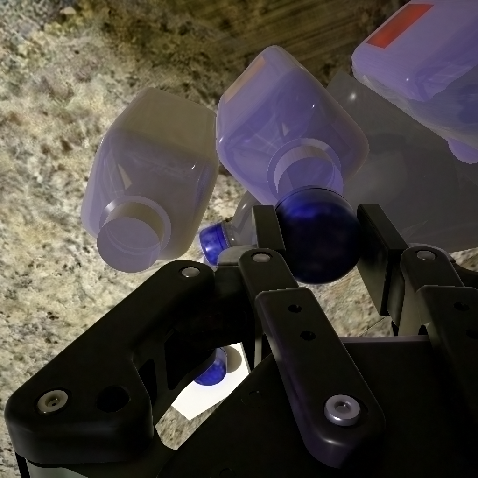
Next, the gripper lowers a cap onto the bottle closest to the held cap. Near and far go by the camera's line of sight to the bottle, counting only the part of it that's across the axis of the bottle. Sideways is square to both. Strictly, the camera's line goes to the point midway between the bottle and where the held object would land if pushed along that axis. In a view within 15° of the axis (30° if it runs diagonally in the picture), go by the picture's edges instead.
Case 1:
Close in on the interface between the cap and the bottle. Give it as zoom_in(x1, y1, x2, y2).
zoom_in(220, 90, 420, 290)
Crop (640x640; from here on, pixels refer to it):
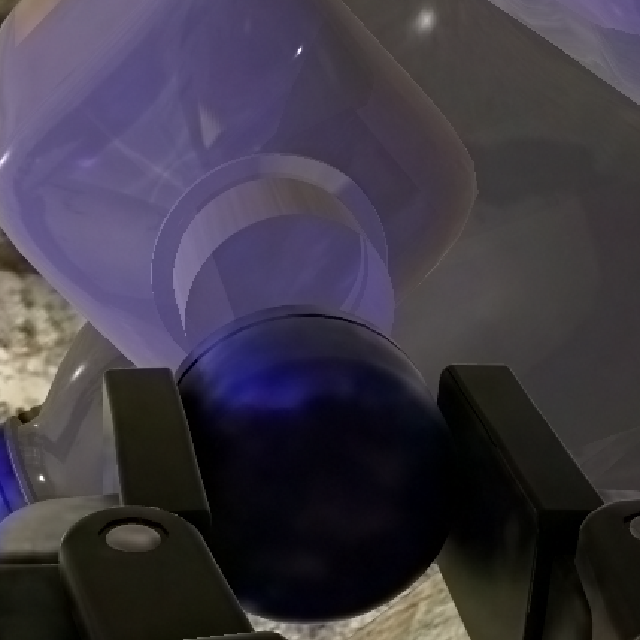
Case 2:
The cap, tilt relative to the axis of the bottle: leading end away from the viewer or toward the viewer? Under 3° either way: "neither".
neither
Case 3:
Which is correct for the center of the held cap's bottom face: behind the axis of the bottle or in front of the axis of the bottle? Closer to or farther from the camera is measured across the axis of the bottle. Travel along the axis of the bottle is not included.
Behind
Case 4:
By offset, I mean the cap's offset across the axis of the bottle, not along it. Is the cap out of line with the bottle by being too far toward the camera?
No
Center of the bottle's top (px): (289, 316)
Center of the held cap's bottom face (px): (291, 433)
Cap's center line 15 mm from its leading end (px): (313, 492)
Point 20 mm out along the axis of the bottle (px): (318, 380)
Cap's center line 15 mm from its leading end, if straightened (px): (314, 494)
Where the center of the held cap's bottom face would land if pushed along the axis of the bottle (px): (262, 358)
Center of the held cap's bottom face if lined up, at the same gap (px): (322, 387)
